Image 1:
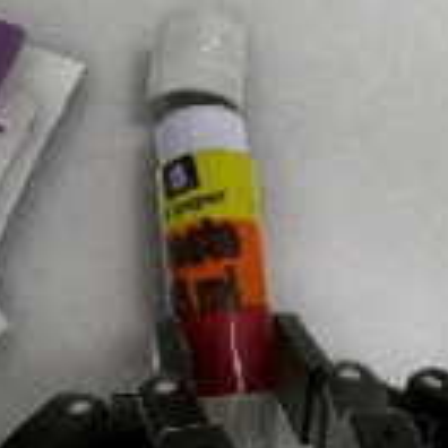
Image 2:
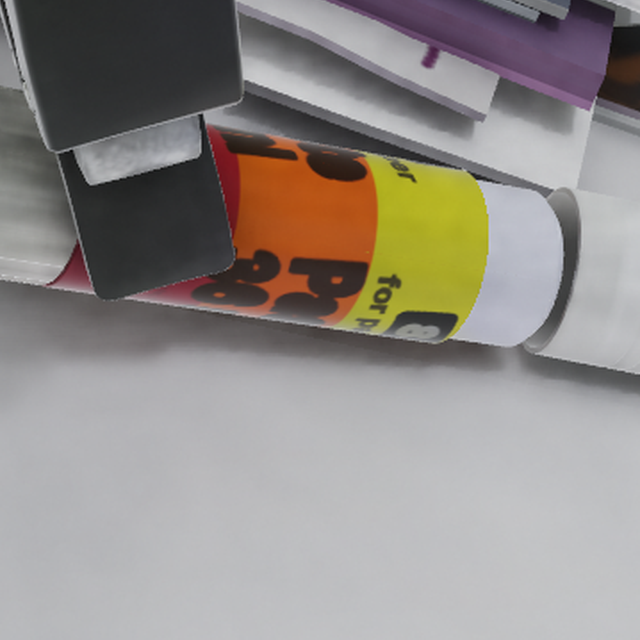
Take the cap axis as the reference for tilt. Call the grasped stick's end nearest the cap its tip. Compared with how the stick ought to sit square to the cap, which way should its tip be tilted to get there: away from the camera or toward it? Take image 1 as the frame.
Toward it
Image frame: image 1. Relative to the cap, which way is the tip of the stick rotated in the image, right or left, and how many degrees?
Left, 10 degrees
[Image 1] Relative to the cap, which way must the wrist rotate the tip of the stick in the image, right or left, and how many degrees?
Right, 10 degrees
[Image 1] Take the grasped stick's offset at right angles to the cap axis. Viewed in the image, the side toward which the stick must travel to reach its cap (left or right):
Left
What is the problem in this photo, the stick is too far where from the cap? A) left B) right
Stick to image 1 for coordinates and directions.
B
